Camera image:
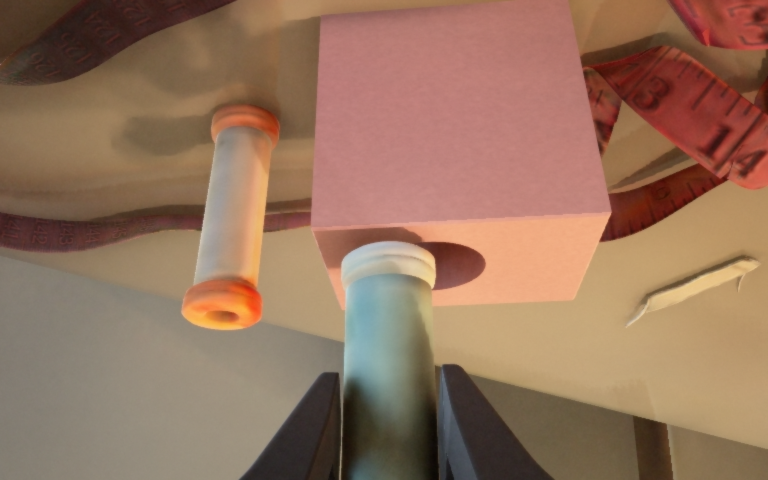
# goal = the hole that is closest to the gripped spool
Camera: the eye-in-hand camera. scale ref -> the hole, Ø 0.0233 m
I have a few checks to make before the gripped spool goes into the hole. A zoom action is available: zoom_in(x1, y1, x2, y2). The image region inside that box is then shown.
zoom_in(140, 10, 610, 480)
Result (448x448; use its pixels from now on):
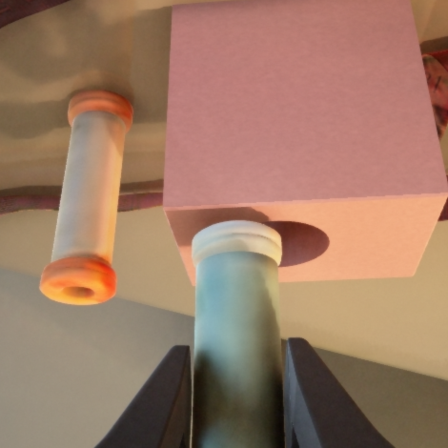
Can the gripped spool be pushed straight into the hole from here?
No. Shift the gripped spool 8 mm right and 10 mm to the far side. Then push it straight in.
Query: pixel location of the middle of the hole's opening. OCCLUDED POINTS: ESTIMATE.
x=275, y=245
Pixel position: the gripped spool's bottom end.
x=236, y=238
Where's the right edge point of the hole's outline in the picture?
x=329, y=244
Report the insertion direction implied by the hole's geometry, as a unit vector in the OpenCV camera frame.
[-0.01, -0.88, 0.48]
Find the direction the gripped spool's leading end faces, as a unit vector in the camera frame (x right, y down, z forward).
[0.00, -0.88, 0.47]
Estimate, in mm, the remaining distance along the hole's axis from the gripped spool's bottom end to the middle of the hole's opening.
3 mm
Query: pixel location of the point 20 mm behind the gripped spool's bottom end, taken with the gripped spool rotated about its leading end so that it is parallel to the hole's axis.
x=238, y=333
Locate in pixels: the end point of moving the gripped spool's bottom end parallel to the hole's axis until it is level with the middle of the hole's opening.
x=236, y=226
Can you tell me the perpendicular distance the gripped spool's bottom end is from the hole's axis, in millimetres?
13
